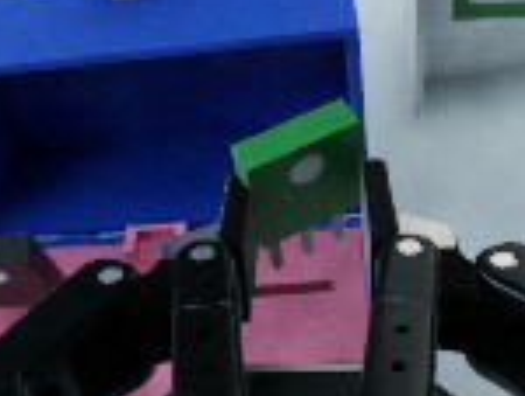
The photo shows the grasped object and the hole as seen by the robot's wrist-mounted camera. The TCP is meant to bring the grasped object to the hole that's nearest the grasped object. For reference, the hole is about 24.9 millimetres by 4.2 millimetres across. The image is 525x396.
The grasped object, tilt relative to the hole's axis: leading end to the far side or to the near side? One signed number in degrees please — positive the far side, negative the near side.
-1
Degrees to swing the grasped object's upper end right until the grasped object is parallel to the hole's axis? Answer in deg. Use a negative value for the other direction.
-2
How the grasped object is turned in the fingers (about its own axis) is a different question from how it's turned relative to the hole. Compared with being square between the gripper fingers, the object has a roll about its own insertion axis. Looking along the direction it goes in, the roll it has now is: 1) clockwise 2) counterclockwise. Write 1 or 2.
2
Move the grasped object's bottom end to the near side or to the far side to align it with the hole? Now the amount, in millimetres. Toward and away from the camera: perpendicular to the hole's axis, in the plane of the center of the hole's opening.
1.1 mm to the near side
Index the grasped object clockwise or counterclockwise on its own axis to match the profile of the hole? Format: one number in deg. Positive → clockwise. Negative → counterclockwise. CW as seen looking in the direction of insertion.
25
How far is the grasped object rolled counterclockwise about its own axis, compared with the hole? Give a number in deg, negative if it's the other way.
25
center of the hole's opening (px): (293, 288)
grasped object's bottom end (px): (308, 254)
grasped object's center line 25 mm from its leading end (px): (303, 204)
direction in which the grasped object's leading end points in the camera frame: [0.11, 0.69, 0.71]
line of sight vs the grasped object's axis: 32 degrees
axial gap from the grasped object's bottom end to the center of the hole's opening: 16.5 mm
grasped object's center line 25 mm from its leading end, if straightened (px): (300, 206)
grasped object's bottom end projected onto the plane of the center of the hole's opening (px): (313, 281)
